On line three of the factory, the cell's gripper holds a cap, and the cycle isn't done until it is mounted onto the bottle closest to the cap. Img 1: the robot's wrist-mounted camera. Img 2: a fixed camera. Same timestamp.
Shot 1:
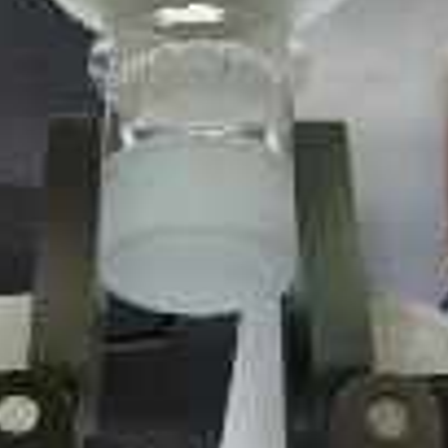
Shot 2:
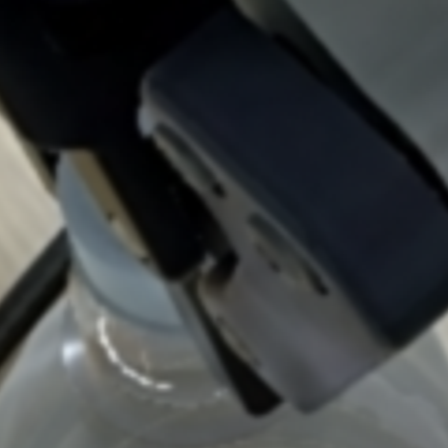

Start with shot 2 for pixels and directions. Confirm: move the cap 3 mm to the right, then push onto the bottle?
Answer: No. That move goes the wrong way. Swing the cap's rear end 5° to the right and 3° away from the viewer, pivoting on its leading end. Shift the cap 3 mm to the left. Then guide it straight on.
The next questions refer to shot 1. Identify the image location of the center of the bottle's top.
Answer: (200, 141)
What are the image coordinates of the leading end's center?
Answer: (198, 193)
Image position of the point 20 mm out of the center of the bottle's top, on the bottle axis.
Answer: (201, 279)
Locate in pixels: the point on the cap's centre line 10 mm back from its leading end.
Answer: (198, 258)
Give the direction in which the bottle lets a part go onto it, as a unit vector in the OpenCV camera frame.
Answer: [0.00, -0.82, 0.57]
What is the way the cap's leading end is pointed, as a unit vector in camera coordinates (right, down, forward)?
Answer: [0.00, -0.76, 0.65]
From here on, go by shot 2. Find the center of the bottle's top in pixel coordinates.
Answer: (183, 269)
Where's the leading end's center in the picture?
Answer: (202, 220)
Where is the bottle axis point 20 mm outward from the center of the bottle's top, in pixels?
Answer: (157, 160)
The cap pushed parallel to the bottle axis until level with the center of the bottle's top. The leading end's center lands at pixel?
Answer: (209, 252)
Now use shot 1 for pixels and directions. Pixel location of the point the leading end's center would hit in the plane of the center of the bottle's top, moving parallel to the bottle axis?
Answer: (198, 153)
